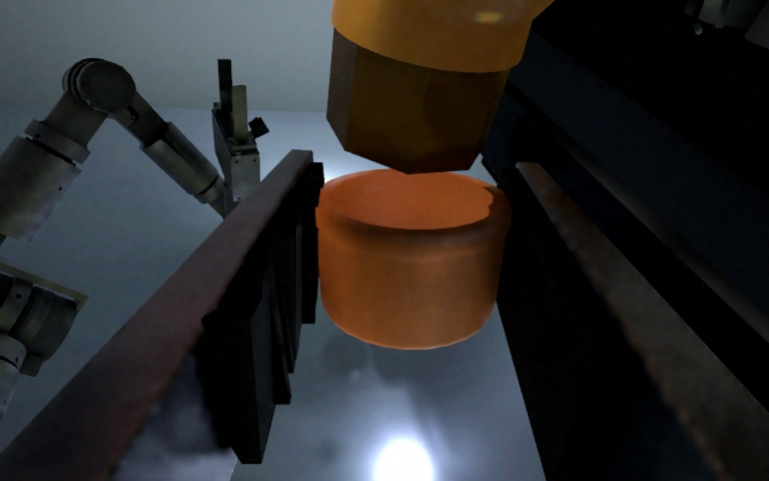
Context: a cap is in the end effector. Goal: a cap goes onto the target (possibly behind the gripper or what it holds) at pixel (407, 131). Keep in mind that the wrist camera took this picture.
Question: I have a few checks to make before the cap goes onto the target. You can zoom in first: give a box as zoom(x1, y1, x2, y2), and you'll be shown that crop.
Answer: zoom(230, 10, 540, 320)
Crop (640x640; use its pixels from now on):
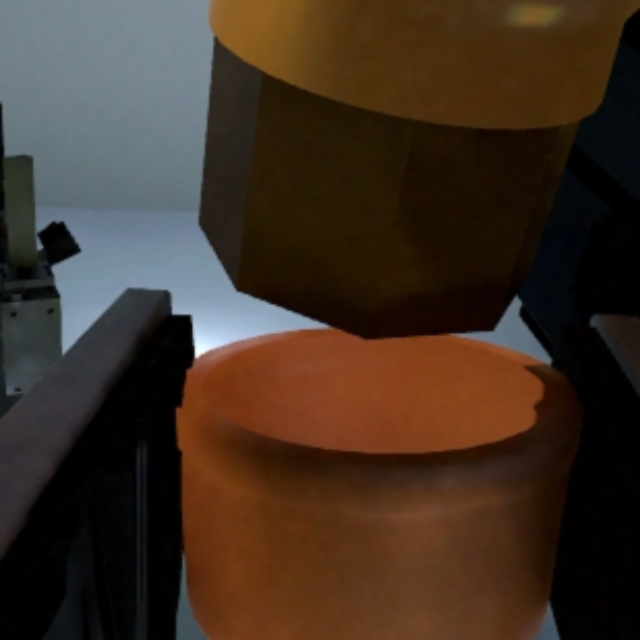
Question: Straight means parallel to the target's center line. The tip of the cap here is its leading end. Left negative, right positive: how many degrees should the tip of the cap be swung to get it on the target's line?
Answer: 10°
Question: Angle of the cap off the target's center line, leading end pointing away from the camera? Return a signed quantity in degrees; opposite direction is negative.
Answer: 14
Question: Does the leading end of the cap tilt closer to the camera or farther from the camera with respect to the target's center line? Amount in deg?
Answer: farther, 14°
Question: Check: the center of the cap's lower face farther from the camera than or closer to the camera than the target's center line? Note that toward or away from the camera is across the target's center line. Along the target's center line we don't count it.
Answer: closer
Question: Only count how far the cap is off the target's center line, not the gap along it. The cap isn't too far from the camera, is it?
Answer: No, it isn't.
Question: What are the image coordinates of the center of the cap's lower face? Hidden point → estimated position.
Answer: (375, 384)
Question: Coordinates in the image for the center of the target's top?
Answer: (366, 251)
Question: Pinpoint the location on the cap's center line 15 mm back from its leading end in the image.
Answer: (367, 555)
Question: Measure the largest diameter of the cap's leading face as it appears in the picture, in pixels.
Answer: 412 px
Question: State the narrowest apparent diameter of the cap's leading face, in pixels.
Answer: 140 px
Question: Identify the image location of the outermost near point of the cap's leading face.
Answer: (348, 467)
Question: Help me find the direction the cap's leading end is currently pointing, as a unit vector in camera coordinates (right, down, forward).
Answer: [0.02, -0.91, -0.42]
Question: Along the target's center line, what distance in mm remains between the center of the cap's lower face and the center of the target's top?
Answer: 7.0 mm
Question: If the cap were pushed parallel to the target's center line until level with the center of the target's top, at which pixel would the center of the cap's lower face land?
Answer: (395, 304)
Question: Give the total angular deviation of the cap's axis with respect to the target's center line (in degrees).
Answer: 18°
